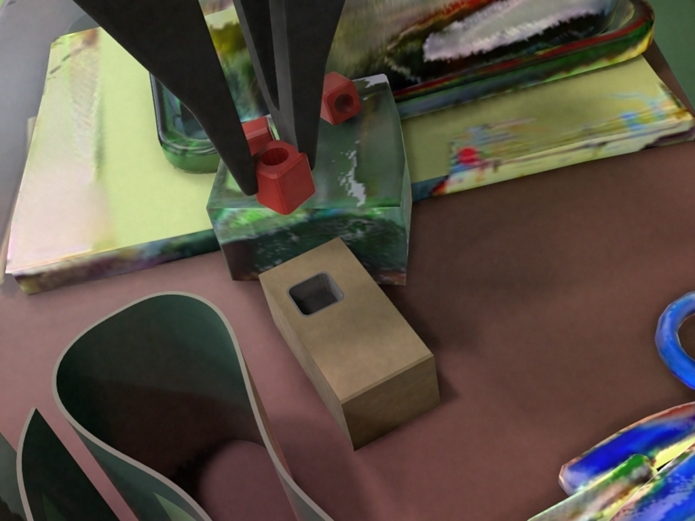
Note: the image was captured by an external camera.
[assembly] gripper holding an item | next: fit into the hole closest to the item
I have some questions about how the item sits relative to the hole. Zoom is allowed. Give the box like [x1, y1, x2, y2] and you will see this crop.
[190, 110, 430, 350]
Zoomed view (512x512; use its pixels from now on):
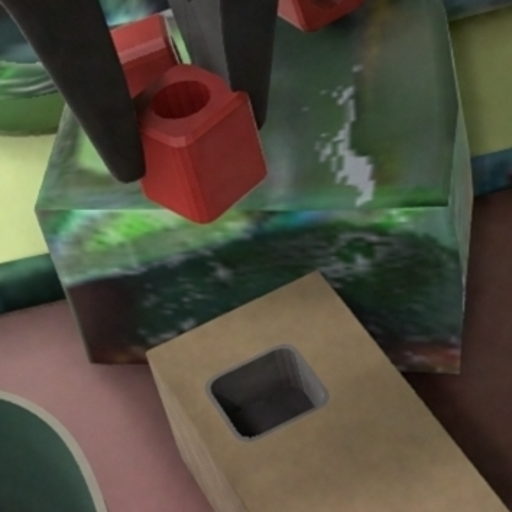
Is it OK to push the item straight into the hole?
No. Roll the item 21° clockwise, as seen from its rear end. Then push it straight in.
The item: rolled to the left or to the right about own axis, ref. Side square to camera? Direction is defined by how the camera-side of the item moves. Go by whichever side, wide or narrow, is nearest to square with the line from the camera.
right
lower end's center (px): (206, 186)
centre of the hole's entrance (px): (266, 391)
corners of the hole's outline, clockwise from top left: (205, 383), (287, 343), (329, 400), (244, 442)
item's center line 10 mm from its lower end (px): (185, 114)
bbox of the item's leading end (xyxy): [138, 141, 276, 233]
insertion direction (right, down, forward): [0.16, 0.69, 0.70]
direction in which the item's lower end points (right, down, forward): [0.17, 0.69, 0.70]
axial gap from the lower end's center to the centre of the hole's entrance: 33.7 mm
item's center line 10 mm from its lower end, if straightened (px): (186, 114)
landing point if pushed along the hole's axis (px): (264, 393)
